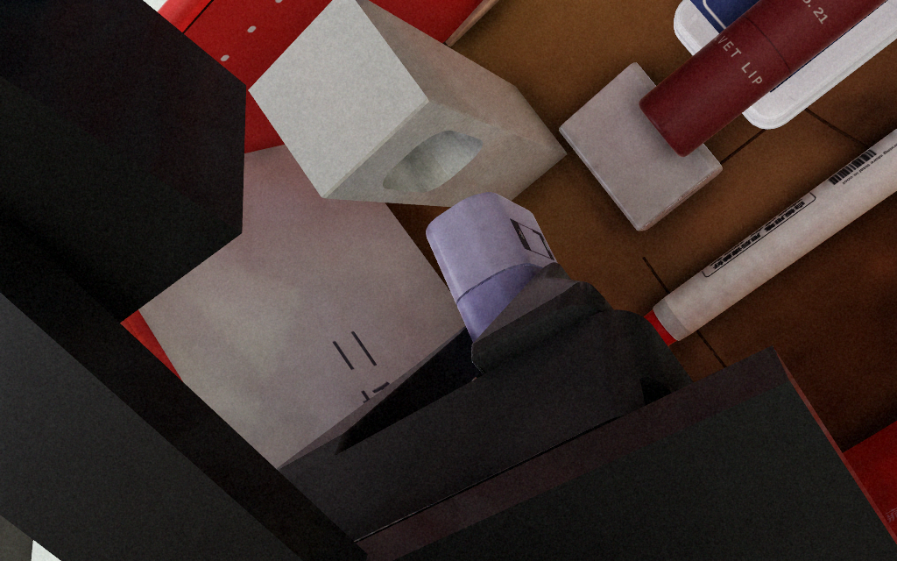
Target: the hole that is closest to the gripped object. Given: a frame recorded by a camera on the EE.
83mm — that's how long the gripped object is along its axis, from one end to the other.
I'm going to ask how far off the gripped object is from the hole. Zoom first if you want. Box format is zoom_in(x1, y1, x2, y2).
zoom_in(290, 90, 590, 390)
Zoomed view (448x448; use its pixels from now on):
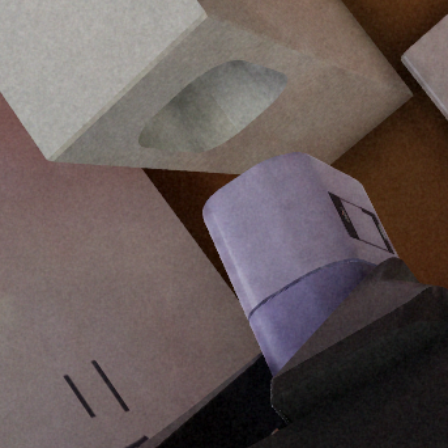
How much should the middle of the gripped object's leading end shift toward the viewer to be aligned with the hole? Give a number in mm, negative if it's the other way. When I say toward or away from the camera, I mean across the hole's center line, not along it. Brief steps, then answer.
Leading end at (284, 197), hole at (217, 109)
Gap along the axis ≈ 19.7 mm
Pushed straight in, it lands at (219, 108)
Its miss has a component of 0.3 px away from the viewer
Scale that way ≈ 1.79 px/mm
Offset = 0.3 / 1.79 = 0.2 mm
Answer: 0.2
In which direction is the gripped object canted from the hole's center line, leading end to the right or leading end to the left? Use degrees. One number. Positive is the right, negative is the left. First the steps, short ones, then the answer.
Leading end at (284, 197)
20 mm back along its center line: (332, 298)
If it were straight, that would be at (352, 291)
The difference has a component of 20.3 px to the left
At about 5.99 px/mm, that's 20.3 / 5.99 = 3.4 mm
Its rear end leans asin(3.4 / 20) = 10° that way, so its leading end points to the right
Answer: 10
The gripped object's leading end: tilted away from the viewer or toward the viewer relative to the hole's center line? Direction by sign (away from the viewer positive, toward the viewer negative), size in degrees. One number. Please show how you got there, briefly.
If it were straight, the gripped object would be seen about 78° from end-on
It's seen about 68° from end-on
Its rear end leans 78 - 68 = 10° toward the viewer, so its leading end points away from the viewer
Answer: 10
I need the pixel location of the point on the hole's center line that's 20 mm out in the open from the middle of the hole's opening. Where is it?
(282, 200)
